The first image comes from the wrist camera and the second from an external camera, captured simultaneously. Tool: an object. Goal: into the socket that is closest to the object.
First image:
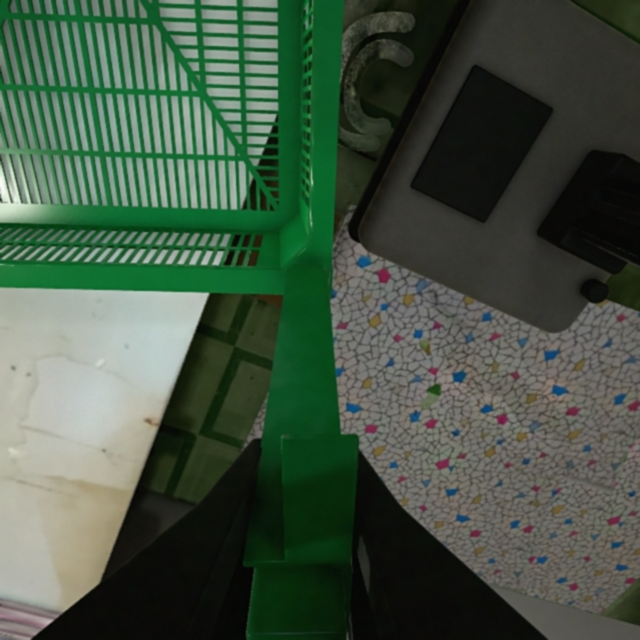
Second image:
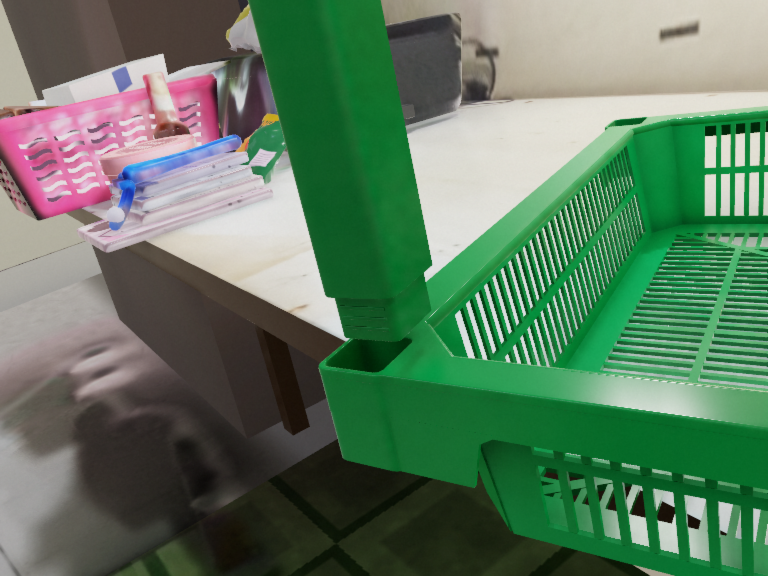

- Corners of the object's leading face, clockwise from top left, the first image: (292, 263), (323, 263), (323, 293), (292, 292)
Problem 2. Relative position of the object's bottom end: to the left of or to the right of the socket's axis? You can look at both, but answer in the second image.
Right
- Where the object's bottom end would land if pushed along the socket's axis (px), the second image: (392, 348)
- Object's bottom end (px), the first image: (308, 278)
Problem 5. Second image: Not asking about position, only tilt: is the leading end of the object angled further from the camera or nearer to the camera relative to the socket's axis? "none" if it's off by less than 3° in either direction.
none
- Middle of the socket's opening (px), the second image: (368, 352)
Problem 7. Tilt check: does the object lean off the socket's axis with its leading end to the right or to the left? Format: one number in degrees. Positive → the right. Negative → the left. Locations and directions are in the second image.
1
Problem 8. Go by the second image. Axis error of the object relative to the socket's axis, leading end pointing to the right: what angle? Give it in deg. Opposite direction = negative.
1
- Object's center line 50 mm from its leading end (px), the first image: (306, 323)
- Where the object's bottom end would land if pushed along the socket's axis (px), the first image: (308, 274)
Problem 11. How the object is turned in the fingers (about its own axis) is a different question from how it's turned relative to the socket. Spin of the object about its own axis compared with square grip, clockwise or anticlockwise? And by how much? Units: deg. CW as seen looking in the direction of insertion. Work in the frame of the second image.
0°
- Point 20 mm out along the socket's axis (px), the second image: (351, 274)
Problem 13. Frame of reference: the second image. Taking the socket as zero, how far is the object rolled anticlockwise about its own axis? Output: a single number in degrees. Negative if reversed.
1
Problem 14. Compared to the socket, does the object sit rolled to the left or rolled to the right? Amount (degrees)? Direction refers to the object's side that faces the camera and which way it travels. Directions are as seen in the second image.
Right, 1°
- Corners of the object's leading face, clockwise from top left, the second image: (341, 338), (376, 309), (431, 311), (399, 342)
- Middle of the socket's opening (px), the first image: (314, 283)
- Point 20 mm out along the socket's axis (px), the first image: (314, 297)
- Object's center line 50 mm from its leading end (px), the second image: (337, 108)
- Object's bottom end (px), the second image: (387, 324)
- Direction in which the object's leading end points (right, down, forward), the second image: [0.21, 0.91, 0.35]
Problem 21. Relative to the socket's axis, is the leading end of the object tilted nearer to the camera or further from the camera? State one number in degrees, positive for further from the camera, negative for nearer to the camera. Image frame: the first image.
-1
